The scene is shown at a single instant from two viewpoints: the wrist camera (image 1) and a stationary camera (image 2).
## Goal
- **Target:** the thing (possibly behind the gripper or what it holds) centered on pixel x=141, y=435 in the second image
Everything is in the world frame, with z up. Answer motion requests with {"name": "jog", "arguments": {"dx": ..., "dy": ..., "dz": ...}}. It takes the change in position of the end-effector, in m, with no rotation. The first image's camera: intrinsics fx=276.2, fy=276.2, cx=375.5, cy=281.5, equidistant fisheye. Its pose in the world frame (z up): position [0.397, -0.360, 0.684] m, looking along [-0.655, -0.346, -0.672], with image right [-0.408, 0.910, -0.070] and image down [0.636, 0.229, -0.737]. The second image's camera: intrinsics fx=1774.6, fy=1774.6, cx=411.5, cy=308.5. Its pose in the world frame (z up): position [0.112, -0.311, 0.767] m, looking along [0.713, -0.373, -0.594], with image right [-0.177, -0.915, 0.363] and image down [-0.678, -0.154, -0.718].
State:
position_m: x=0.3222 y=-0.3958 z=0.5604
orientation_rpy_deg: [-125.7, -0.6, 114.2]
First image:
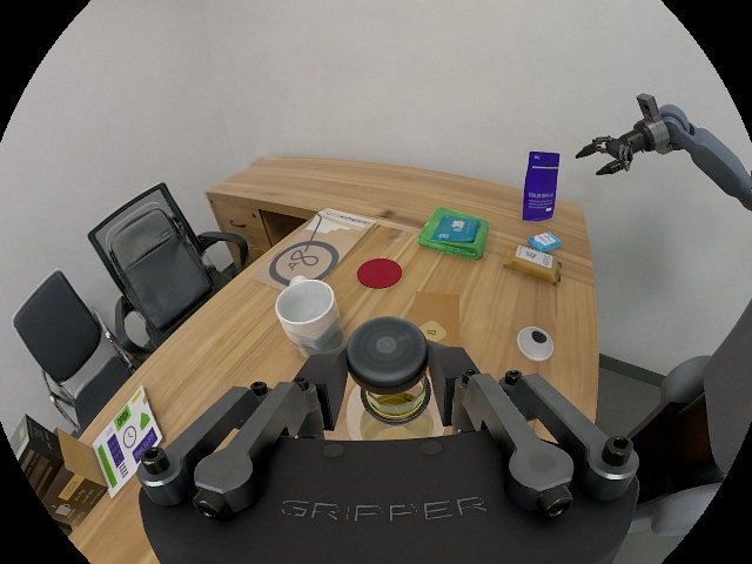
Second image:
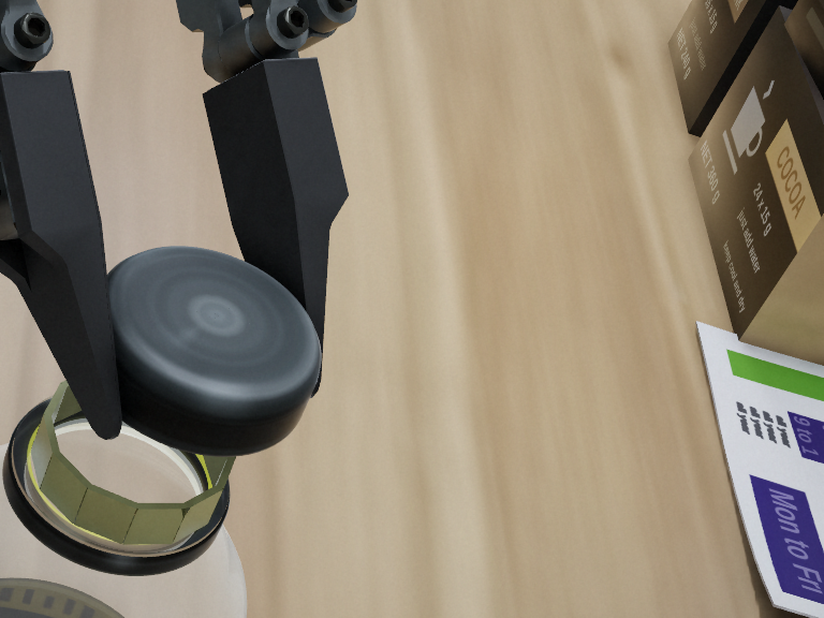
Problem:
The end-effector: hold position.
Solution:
{"name": "jog", "arguments": {"dx": 0.0000, "dy": 0.0000, "dz": 0.0000}}

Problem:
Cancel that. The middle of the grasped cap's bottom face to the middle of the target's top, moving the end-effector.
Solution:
{"name": "jog", "arguments": {"dx": 0.0003, "dy": 0.0042, "dz": -0.0177}}
